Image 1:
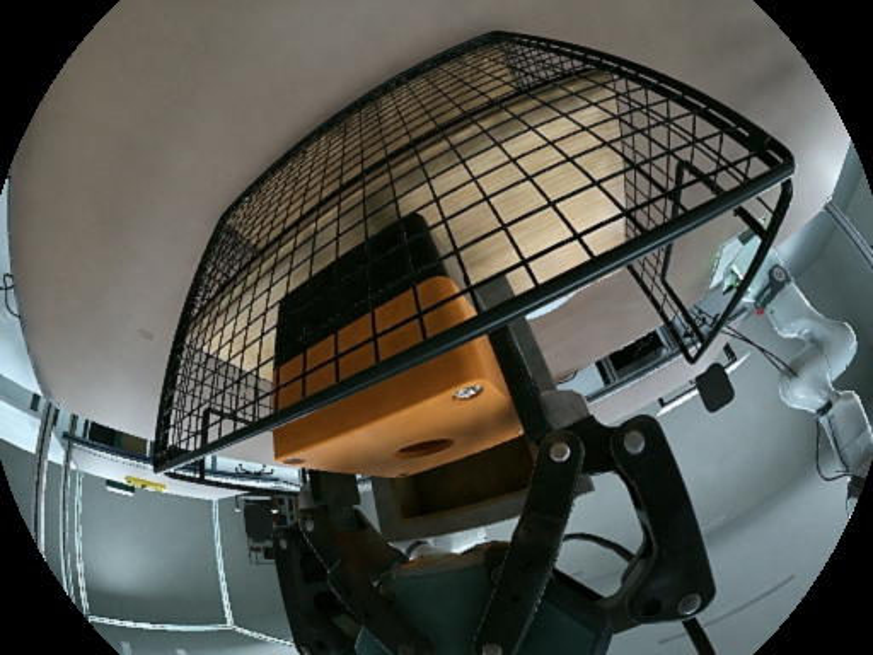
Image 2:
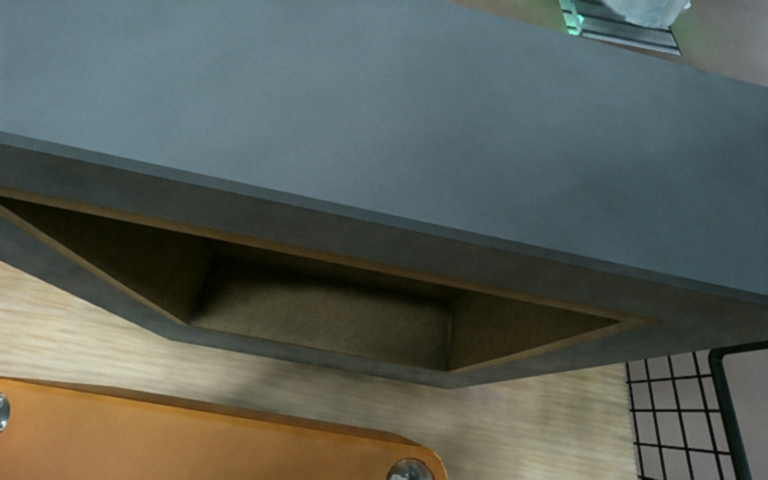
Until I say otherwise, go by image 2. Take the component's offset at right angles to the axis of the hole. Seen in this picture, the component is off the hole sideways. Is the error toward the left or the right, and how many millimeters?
Toward the left, 9 mm

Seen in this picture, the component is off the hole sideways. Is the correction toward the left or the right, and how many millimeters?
Toward the right, 9 mm

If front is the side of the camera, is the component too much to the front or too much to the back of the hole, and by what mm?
Too much to the back, 20 mm.

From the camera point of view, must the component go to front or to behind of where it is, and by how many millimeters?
To front, 20 mm

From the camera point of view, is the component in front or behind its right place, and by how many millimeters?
Behind, 20 mm
